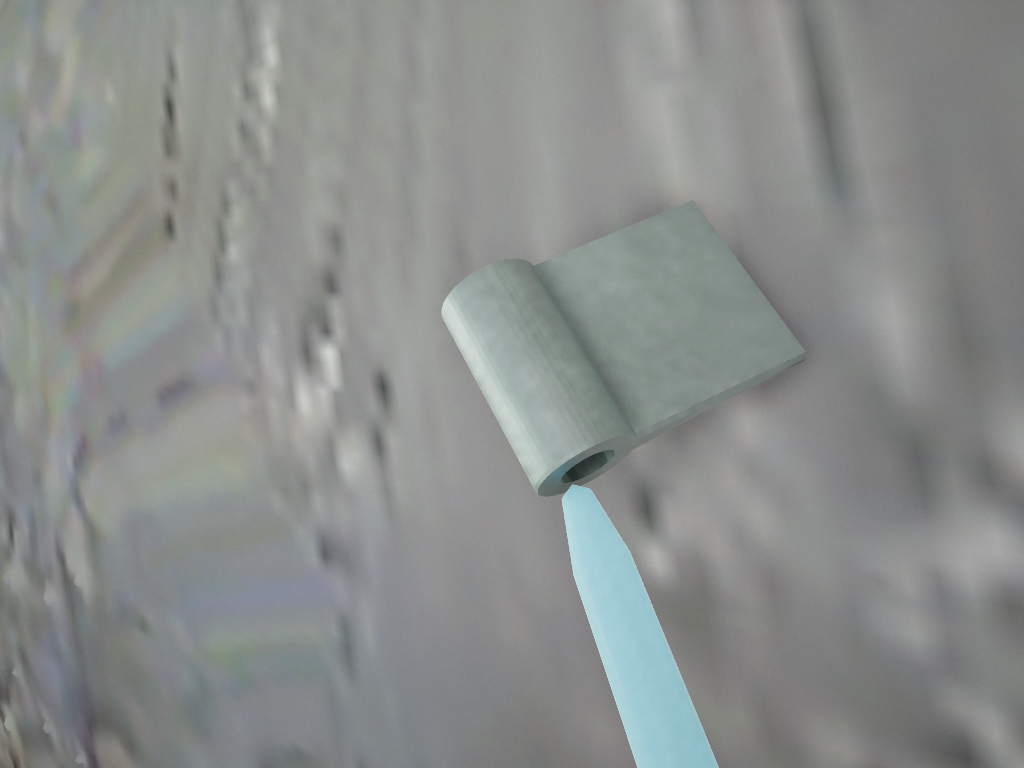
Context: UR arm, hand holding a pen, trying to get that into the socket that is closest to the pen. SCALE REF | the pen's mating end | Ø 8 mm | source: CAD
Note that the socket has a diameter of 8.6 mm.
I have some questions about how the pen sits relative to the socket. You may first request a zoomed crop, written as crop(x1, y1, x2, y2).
crop(440, 380, 730, 670)
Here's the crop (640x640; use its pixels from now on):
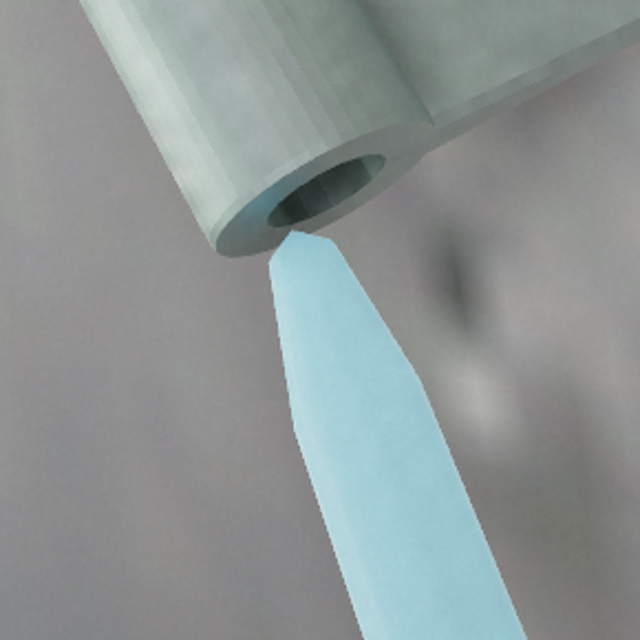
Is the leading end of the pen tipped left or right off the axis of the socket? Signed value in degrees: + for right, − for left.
7
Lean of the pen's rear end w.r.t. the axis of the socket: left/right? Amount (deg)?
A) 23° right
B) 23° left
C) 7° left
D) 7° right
C
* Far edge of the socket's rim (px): (334, 206)
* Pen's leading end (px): (292, 230)
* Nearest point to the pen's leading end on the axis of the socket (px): (335, 206)
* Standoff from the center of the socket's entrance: 1.1 mm
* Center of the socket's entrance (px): (326, 191)
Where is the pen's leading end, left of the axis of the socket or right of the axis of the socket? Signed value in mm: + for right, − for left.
-3.2
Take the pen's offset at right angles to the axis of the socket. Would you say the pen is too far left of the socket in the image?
Yes
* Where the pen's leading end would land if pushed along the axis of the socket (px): (283, 215)
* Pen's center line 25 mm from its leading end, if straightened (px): (494, 591)
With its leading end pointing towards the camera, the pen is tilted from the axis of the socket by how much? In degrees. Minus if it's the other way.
-17
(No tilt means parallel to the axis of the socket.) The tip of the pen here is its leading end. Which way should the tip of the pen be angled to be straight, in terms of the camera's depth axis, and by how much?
Toward the camera, 17°
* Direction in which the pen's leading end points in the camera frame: [-0.25, -0.73, 0.63]
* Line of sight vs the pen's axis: 59°
